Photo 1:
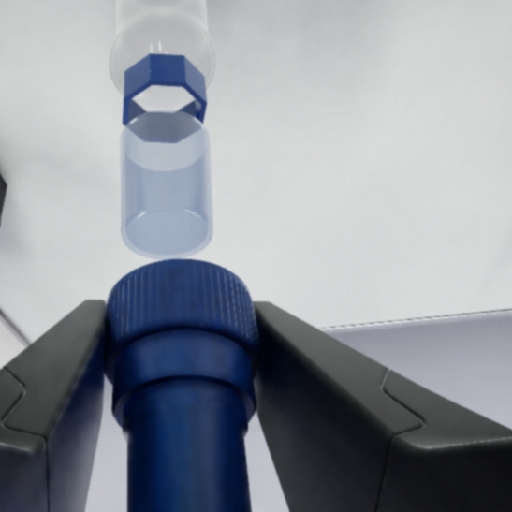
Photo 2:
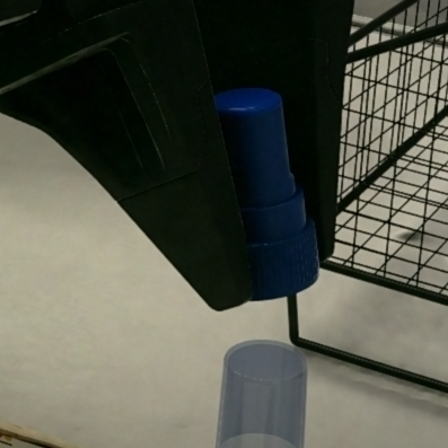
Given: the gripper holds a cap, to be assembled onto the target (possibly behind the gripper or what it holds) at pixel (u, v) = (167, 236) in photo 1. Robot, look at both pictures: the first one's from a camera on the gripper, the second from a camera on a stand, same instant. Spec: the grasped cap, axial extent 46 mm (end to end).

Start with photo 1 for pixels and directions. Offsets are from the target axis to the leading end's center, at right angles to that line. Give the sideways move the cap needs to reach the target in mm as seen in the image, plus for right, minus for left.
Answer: -1.9 mm
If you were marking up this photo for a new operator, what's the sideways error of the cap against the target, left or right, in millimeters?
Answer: Right, 1.9 mm
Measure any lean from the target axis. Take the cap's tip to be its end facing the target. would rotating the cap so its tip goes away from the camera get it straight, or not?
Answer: no
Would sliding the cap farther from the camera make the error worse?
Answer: No
